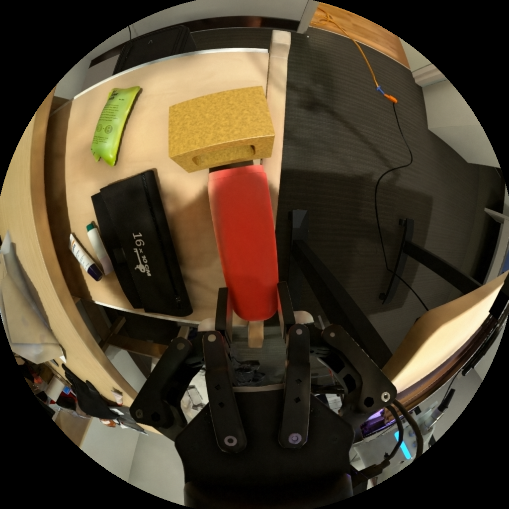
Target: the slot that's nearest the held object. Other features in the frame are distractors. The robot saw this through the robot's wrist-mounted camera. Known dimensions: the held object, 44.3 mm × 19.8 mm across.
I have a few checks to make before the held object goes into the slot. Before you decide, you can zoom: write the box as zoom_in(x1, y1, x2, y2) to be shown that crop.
zoom_in(40, 60, 300, 320)
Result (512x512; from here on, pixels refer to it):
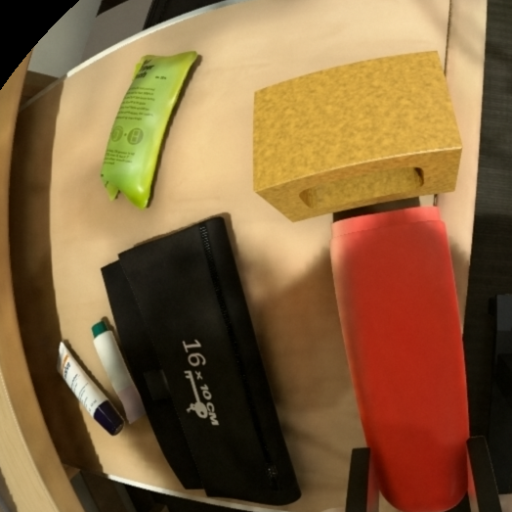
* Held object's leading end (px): (385, 219)
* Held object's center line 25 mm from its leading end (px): (394, 281)
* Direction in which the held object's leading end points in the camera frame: [-0.15, -0.98, -0.11]
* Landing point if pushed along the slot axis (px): (381, 193)
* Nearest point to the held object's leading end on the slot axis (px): (366, 215)
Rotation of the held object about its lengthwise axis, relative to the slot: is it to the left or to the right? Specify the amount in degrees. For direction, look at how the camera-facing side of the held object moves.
0.5° right
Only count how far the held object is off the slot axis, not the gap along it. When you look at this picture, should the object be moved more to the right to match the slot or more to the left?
left
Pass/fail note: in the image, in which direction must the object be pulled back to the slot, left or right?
Left
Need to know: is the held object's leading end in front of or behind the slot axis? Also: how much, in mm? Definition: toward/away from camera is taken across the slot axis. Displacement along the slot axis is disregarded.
8 mm behind
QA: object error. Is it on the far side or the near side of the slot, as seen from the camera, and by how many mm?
Far side, 8 mm
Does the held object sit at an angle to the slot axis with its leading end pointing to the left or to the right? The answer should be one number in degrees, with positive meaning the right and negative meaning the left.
0.4
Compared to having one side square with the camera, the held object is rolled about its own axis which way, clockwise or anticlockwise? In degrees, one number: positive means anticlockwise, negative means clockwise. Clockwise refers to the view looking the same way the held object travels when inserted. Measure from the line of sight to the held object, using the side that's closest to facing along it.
3.7
